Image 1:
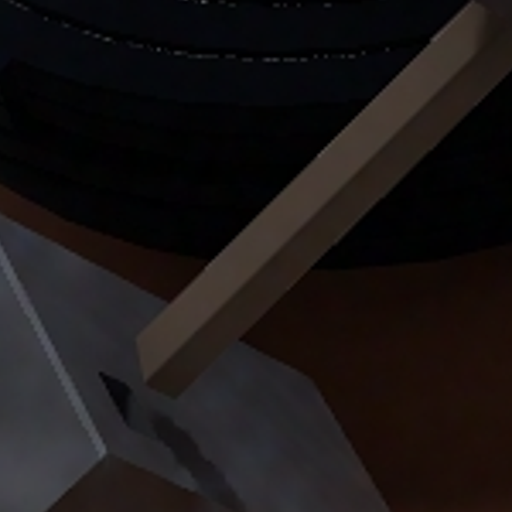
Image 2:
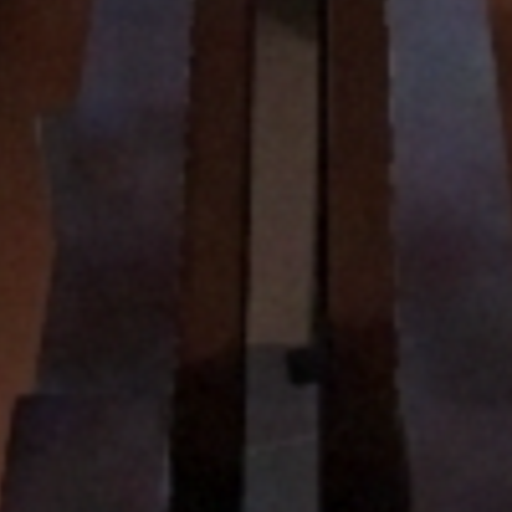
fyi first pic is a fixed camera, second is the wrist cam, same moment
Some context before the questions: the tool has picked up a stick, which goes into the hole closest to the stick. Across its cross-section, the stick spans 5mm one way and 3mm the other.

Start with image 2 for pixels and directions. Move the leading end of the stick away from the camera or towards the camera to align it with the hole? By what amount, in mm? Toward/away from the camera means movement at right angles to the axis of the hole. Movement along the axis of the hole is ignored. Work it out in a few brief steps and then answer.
Image 2: leading end at (278, 327), hole at (324, 361)
Image 1: leading end at (156, 368), hole at (128, 407)
Let g be the gap along the axis, d the offset away from image 2's camera, and s the offset to the right in image 2
s ≈ -2.9 mm
In image 2 it looks 3.0 mm out along the axis: 0.66 g + 0.75 d + 0.01 s = 3.0
In image 1 it looks 3.2 mm out along the axis: 0.95 g + 0.23 d - 0.22 s = 3.2
Solving: g = 2.2 mm, d = 2.1 mm
=> 2.1 mm towards
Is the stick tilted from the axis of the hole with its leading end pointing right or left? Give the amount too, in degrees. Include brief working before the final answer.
Leading end at (278, 327)
30 mm back along its center line: (285, 67)
If it were straight, that would be at (220, 24)
The difference has a component of 56.2 px right
At about 15.49 px/mm, that's 56.2 / 15.49 = 3.6 mm
Its tail end leans asin(3.6 / 30) = 7° that way, so its leading end points left
=> 7 degrees left
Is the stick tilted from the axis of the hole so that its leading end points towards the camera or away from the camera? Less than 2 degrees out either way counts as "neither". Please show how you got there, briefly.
If it were straight, the stick would be seen about 42° from end-on
It's seen about 34° from end-on
Its tail end leans 42 - 34 = 8° towards the camera, so its leading end points away from the camera
=> Away
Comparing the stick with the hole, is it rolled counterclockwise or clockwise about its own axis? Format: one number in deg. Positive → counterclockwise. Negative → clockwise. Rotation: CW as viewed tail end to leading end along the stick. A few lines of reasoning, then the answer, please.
Across its leading end, its midline runs from (245, 326) to (312, 328)
Matched to the hole, that would run from (245, 332) to (311, 322)
So it's rolled about 13° clockwise
=> -13
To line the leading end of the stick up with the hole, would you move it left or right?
Right
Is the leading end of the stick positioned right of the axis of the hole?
No
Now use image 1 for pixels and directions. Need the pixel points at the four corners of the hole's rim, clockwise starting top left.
(96, 370), (130, 386), (161, 444), (127, 428)
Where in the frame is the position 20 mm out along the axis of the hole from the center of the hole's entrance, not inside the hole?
(334, 212)
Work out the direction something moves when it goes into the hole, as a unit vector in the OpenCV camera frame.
[-0.68, 0.67, 0.29]
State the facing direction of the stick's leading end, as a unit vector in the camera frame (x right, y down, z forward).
[-0.60, 0.64, 0.47]
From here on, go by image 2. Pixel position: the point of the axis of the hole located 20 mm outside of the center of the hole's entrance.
(291, 171)
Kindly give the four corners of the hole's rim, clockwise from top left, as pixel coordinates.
(282, 351), (356, 335), (367, 371), (292, 388)
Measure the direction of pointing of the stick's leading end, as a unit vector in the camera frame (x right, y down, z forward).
[-0.01, 0.60, 0.80]
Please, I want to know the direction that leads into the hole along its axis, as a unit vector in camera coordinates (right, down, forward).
[0.13, 0.70, 0.70]
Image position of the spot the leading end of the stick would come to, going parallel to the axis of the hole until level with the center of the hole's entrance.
(282, 347)
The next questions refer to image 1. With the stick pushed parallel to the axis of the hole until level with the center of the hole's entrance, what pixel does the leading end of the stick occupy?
(134, 389)
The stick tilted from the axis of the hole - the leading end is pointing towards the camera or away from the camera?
Away
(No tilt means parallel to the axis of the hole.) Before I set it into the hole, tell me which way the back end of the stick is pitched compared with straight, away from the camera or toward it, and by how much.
Toward the camera by 11°
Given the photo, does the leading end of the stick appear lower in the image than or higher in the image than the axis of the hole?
Higher
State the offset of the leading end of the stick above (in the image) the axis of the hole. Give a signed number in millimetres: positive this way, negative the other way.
0.6
